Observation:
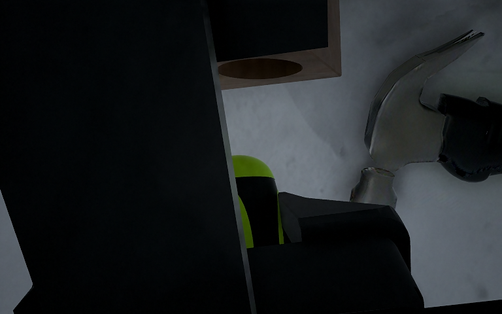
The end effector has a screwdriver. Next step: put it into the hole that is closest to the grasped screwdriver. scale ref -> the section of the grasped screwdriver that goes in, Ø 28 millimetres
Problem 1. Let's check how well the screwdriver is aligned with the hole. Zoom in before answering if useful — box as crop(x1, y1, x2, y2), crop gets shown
crop(110, 10, 330, 230)
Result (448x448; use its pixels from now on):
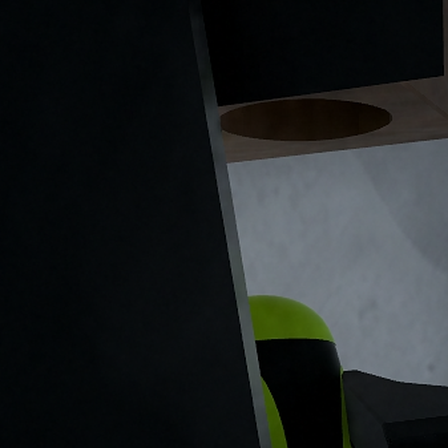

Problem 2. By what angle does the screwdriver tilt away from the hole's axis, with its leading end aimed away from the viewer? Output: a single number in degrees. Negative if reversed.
+7.7

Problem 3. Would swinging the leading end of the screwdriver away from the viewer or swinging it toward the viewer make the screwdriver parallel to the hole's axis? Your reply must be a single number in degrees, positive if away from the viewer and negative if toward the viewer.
-7.7

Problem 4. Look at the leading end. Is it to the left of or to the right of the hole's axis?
Left

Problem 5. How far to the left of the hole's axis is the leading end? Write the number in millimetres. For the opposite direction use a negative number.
+9

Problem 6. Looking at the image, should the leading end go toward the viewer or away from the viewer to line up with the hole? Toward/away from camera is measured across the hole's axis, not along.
Toward

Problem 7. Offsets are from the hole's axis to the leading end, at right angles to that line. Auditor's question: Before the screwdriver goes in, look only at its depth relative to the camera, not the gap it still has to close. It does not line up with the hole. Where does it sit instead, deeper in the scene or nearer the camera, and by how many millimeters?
Deeper in the scene, 4 mm

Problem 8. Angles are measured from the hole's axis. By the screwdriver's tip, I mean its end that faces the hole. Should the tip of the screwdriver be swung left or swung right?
It should be swung right.

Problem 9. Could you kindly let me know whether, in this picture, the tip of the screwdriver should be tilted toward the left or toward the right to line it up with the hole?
The tip should be tilted toward the right.
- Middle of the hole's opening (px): (303, 121)
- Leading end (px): (253, 297)
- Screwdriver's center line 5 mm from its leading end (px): (256, 326)
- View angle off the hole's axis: 76.4°
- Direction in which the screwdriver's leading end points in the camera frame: [-0.10, -0.98, 0.20]
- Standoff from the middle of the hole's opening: 29 mm
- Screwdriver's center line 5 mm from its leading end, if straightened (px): (254, 326)
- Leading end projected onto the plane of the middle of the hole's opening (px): (251, 128)
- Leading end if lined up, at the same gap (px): (307, 294)
